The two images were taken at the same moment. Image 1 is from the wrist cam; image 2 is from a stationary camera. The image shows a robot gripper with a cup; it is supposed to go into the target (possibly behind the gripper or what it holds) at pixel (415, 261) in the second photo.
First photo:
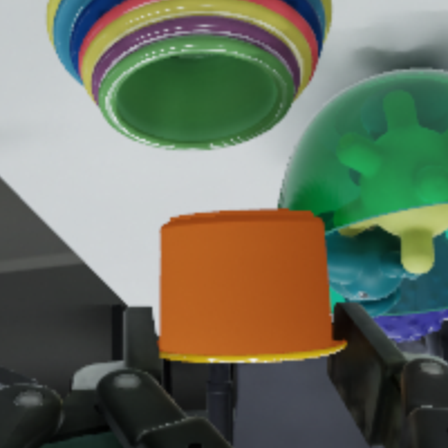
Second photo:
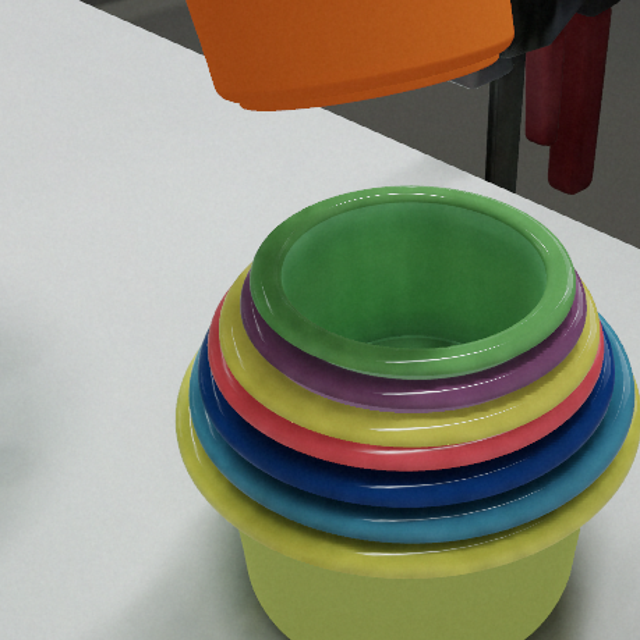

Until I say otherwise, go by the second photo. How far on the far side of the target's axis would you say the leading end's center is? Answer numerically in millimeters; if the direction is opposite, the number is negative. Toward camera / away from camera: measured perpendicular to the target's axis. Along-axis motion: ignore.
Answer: -6

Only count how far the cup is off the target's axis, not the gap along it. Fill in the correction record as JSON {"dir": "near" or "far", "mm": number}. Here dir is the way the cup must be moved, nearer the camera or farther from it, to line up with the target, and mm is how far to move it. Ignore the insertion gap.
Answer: {"dir": "far", "mm": 6}

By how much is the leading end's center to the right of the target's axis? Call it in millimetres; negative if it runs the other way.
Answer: -7

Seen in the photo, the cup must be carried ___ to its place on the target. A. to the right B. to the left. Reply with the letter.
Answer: A

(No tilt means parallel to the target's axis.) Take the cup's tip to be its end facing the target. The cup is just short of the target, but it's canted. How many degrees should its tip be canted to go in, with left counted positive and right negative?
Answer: +11.5°

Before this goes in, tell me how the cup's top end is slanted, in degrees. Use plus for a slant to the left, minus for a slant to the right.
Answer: +11.5°

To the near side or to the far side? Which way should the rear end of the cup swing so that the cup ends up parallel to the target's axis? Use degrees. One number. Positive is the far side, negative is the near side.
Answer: -15.5

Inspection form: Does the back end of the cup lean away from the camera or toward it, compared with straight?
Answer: The back end leans 15.5° away from the camera.
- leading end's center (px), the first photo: (241, 216)
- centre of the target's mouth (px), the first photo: (197, 104)
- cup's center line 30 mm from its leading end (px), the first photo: (245, 333)
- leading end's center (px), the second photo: (370, 79)
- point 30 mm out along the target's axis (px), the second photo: (416, 95)
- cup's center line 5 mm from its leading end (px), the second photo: (362, 43)
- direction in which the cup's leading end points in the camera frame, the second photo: [0.16, 0.90, 0.40]
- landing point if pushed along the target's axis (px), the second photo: (375, 282)
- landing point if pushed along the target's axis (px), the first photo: (230, 101)
